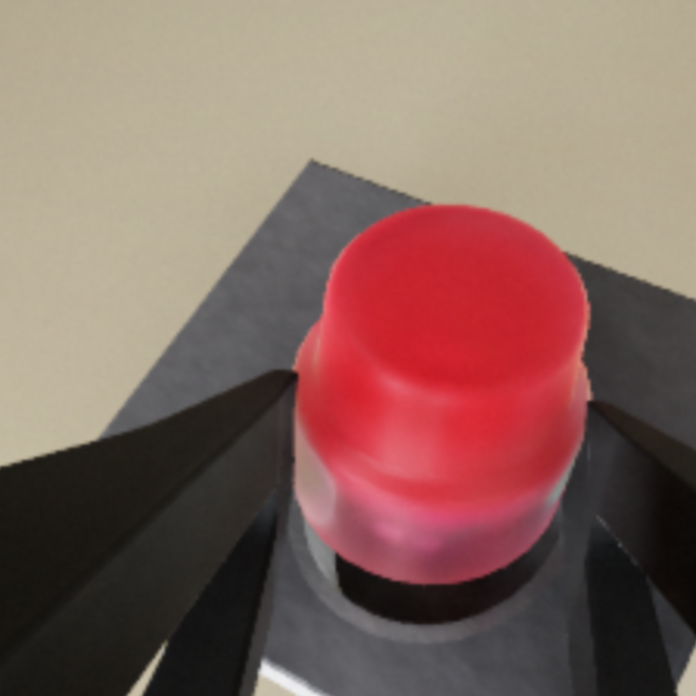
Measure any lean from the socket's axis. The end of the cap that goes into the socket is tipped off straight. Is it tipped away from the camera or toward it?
toward

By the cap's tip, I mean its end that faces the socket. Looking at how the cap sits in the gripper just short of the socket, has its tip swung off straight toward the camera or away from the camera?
Its tip has swung 7.9° toward the camera.

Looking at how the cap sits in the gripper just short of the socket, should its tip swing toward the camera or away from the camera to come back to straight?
Its tip should swing 7.9° away from the camera.

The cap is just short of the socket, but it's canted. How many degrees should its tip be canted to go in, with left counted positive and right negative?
-16.3°

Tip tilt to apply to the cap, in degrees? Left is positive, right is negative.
-16.3°

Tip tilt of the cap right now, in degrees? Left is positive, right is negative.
+16.3°
